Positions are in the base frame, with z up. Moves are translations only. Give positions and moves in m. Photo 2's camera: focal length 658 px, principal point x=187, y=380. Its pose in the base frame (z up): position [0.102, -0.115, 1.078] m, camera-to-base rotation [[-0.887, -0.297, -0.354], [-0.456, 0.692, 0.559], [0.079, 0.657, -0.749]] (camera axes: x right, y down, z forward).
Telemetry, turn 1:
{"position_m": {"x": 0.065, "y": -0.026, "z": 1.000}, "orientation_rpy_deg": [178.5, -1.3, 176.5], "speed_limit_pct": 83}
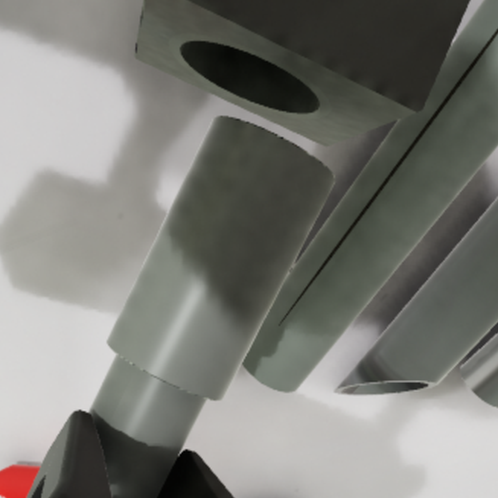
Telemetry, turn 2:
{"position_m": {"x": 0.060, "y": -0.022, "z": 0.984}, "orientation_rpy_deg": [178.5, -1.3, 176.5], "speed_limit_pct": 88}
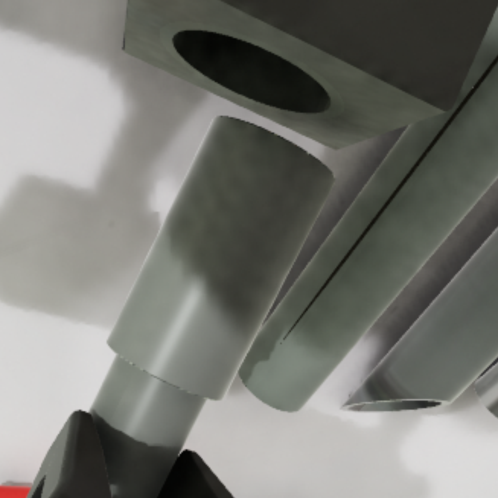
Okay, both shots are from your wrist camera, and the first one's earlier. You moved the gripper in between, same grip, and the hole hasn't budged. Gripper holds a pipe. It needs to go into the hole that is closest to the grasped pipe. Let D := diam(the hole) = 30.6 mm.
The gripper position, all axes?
{"x": 0.060, "y": -0.022, "z": 0.984}
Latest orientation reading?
[178.5, -1.3, 176.5]
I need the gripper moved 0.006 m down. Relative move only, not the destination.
{"x": 0.000, "y": 0.000, "z": -0.006}
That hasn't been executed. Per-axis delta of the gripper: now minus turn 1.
{"x": -0.005, "y": 0.004, "z": -0.016}
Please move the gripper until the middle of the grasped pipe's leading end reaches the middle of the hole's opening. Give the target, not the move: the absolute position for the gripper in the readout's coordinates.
{"x": 0.071, "y": -0.032, "z": 0.983}
